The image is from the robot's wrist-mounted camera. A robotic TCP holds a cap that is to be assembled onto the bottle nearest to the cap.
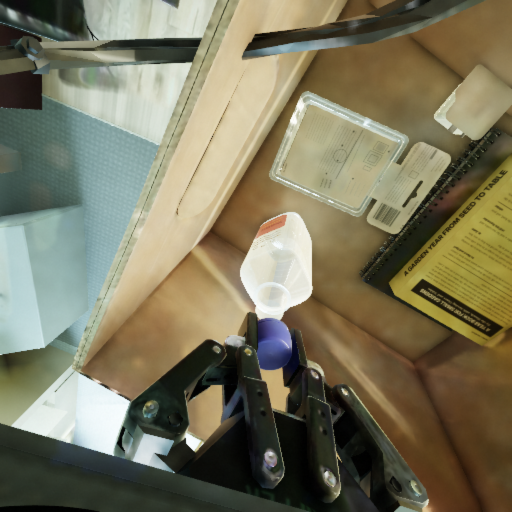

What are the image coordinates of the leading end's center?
(268, 333)

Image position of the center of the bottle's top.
(269, 311)

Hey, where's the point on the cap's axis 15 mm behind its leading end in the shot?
(269, 348)

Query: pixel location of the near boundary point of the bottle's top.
(271, 300)

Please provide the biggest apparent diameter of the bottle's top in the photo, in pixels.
29

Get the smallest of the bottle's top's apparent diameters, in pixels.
23

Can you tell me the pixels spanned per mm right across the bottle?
1.2

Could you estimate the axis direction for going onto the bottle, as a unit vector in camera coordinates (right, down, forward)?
[0.17, -0.43, 0.89]

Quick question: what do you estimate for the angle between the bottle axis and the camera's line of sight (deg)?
37

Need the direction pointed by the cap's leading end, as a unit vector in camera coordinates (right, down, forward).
[0.01, -0.39, 0.92]

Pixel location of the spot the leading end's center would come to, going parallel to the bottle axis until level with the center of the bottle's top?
(273, 311)

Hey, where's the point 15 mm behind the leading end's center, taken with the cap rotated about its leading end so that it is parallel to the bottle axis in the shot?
(266, 348)

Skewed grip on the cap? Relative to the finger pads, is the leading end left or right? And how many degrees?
0°

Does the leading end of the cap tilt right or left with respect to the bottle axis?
left

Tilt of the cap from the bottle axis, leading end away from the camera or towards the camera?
away

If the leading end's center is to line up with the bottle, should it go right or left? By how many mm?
3.1 mm left
